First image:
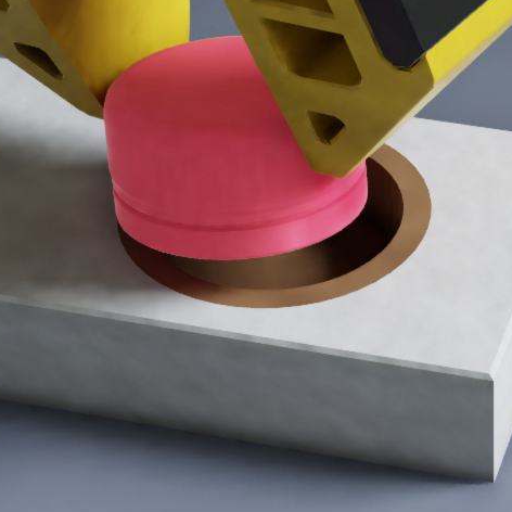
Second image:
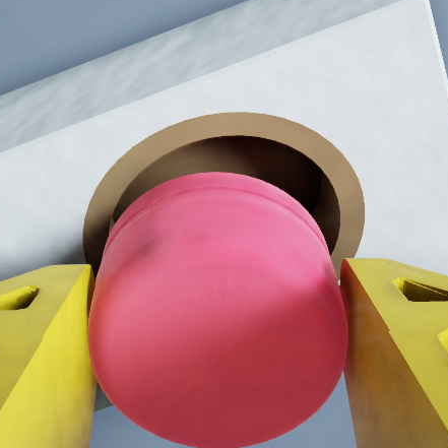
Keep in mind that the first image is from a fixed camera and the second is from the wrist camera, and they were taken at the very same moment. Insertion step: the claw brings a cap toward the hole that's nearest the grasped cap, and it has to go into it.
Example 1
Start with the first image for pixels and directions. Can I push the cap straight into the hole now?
No. Swing the cap's tail end 10° to the near side, pivoting on its leading end. Move the cap 4.0 mm right and 1.8 mm to the far side. Then push it straight in.
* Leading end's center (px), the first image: [242, 202]
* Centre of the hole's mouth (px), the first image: [275, 209]
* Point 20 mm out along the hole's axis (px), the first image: [265, 77]
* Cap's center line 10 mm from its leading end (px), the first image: [235, 129]
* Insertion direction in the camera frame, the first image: [-0.01, 0.78, 0.62]
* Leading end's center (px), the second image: [215, 271]
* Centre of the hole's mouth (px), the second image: [226, 234]
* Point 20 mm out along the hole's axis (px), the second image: [252, 348]
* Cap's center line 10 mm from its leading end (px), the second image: [216, 319]
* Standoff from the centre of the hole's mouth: 2.8 mm
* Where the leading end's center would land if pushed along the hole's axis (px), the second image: [212, 257]
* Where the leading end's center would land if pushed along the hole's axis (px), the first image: [243, 220]
